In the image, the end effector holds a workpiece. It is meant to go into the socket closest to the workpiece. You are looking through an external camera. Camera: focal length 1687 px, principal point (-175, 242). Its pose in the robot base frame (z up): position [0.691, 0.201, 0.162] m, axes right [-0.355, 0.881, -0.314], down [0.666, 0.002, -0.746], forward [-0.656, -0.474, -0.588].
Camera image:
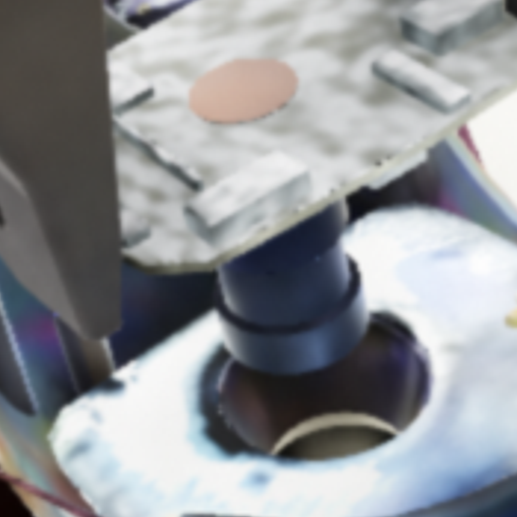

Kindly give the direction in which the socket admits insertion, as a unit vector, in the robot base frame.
[0.00, 0.00, -1.00]
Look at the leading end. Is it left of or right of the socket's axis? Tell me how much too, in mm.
Left, 1.8 mm
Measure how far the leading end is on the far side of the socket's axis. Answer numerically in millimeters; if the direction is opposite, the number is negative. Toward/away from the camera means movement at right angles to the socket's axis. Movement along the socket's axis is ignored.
+3.0
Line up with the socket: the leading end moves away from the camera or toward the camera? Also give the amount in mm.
Toward, 3.0 mm
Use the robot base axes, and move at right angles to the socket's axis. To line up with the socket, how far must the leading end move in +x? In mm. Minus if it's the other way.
+2.4
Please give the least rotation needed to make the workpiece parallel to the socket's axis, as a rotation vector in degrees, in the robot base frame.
[-1, 1, 0]
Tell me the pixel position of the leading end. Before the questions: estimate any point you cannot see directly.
(295, 326)
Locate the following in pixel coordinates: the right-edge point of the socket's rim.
(432, 362)
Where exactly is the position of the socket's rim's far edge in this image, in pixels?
(308, 310)
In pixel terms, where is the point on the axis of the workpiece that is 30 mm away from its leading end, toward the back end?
(248, 116)
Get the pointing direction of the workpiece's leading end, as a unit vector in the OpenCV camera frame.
[0.32, 0.75, 0.57]
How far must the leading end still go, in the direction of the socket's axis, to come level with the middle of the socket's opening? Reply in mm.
6.2 mm
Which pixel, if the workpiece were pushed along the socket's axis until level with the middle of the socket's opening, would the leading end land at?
(303, 365)
